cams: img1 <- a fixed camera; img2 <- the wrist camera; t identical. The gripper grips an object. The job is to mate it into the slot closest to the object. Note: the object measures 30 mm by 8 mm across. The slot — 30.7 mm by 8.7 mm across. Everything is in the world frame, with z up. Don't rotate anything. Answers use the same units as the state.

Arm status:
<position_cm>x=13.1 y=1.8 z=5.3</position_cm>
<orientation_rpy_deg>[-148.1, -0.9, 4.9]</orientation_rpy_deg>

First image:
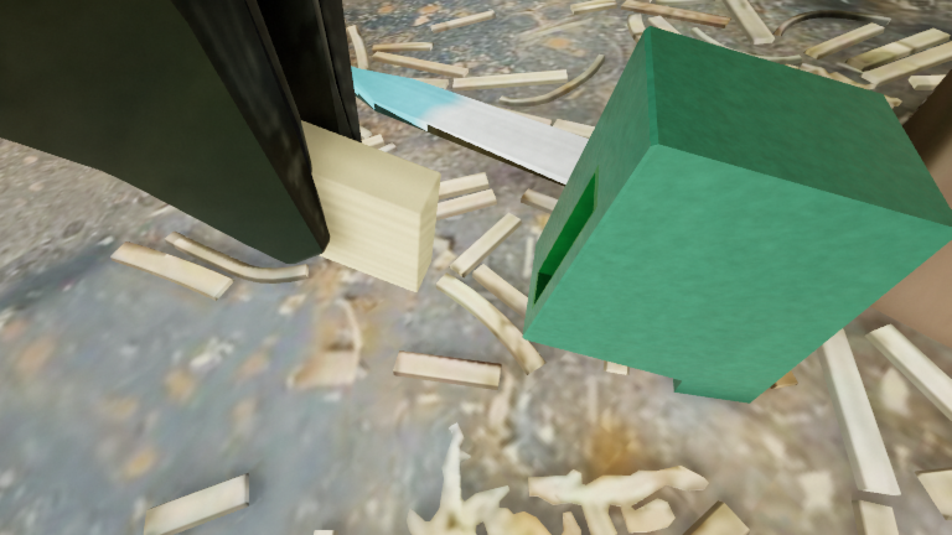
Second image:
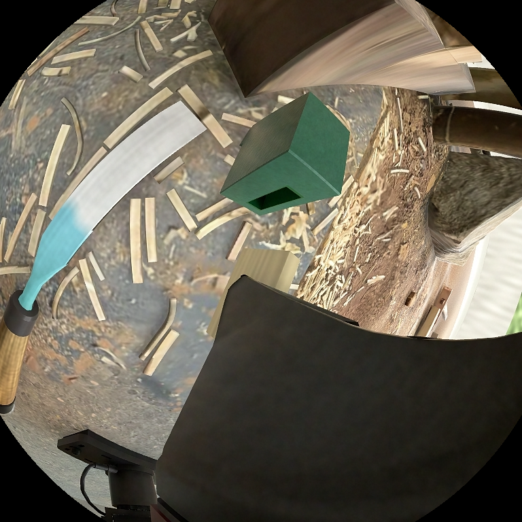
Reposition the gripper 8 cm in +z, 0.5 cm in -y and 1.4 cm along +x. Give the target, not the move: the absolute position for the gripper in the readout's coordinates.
x=14.5 y=1.3 z=13.3
